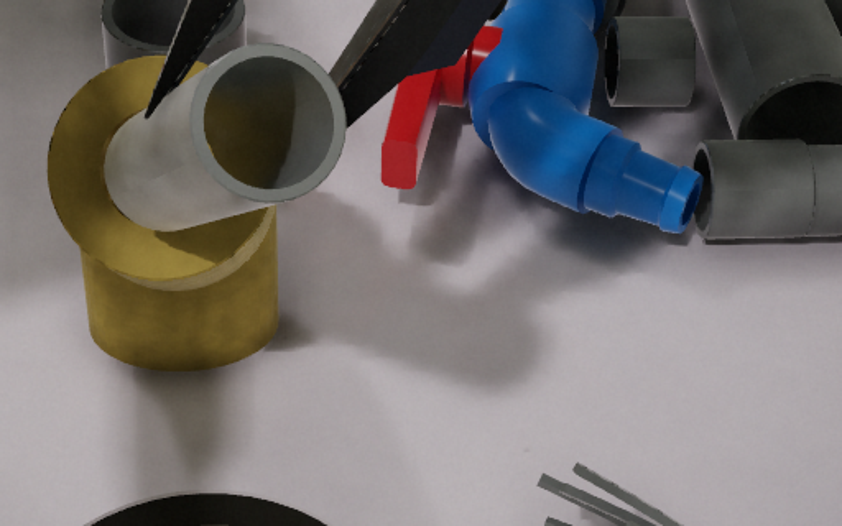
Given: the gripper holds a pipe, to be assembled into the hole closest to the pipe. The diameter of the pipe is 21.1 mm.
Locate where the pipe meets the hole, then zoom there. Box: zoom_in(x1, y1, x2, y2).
zoom_in(0, 0, 380, 380)
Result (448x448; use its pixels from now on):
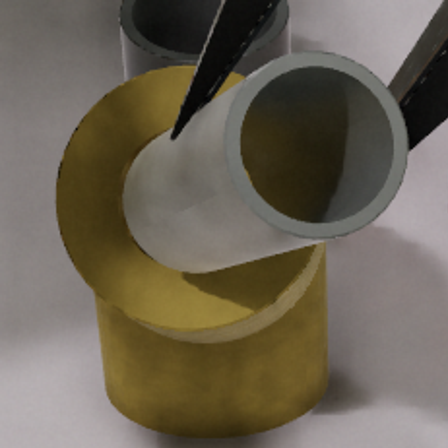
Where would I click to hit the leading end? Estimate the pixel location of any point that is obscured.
(195, 200)
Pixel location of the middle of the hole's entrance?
(190, 197)
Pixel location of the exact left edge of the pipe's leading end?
(122, 198)
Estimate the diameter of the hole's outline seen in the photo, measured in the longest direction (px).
146
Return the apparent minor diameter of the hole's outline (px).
143
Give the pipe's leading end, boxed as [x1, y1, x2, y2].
[122, 128, 266, 273]
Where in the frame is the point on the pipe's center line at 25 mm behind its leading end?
(227, 185)
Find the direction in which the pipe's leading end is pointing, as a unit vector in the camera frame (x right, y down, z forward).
[-0.31, 0.03, 0.95]
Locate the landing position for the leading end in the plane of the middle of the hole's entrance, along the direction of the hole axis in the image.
(200, 209)
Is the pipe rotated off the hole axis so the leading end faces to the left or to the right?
left
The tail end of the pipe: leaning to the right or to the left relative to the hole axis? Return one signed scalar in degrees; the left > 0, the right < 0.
-14
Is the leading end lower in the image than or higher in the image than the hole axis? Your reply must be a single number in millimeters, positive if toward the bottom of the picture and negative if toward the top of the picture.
2
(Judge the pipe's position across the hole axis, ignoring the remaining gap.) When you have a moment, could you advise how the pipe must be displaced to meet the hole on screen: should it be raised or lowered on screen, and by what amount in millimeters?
Raised, 2 mm
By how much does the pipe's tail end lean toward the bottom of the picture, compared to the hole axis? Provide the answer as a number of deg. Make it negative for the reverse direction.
1
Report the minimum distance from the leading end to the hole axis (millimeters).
2
